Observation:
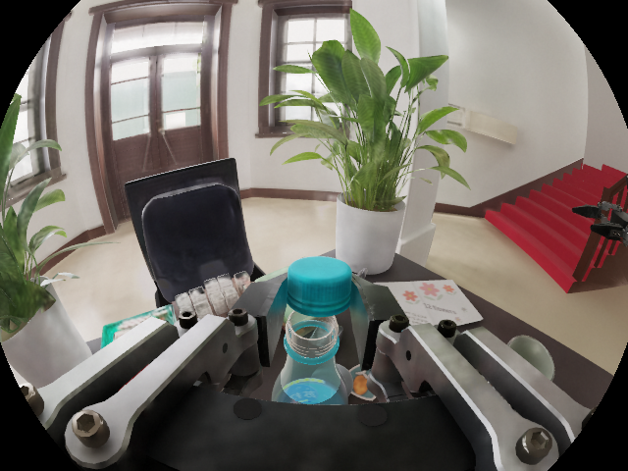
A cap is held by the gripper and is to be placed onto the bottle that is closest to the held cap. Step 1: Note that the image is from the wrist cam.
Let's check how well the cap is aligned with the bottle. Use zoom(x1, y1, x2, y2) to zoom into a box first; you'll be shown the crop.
zoom(250, 240, 390, 380)
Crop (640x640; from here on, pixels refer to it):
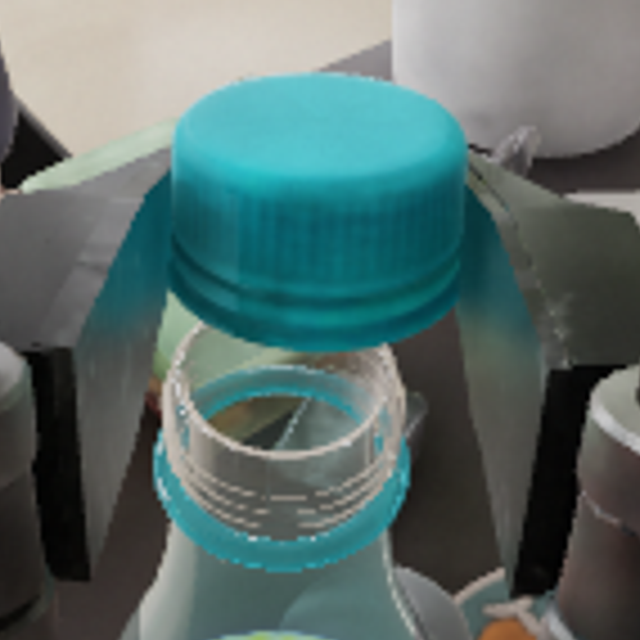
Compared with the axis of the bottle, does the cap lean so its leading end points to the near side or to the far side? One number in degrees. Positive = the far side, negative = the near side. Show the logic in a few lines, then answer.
If it were straight, the cap would be seen about 47° from end-on
It's seen about 58° from end-on
Its back end leans 58 - 47 = 11° to the far side, so its leading end points to the near side
So: -11
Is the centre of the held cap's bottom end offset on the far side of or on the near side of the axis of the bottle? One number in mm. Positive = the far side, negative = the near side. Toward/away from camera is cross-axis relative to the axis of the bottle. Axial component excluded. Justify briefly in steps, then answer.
Leading end at [315, 266], bottle at [284, 375]
Gap along the axis ≈ 7.9 mm
Pushed straight on, it lands at [312, 317]
Its miss has a component of 58.7 px to the far side
Scale that way ≈ 6.65 px/mm
Offset = 58.7 / 6.65 = 8.8 mm
So: 8.8
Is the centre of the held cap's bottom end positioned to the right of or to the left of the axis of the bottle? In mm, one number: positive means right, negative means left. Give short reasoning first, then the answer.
Leading end at [315, 266], bottle at [284, 375]
Gap along the axis ≈ 7.9 mm
Pushed straight on, it lands at [312, 317]
Its miss has a component of 25.9 px right
Scale that way ≈ 9.25 px/mm
Offset = 25.9 / 9.25 = 2.8 mm
So: 2.8
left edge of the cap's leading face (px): [165, 260]
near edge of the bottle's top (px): [279, 466]
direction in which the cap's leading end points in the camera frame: [-0.03, 0.96, 0.27]
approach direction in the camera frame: [-0.02, 0.89, 0.46]
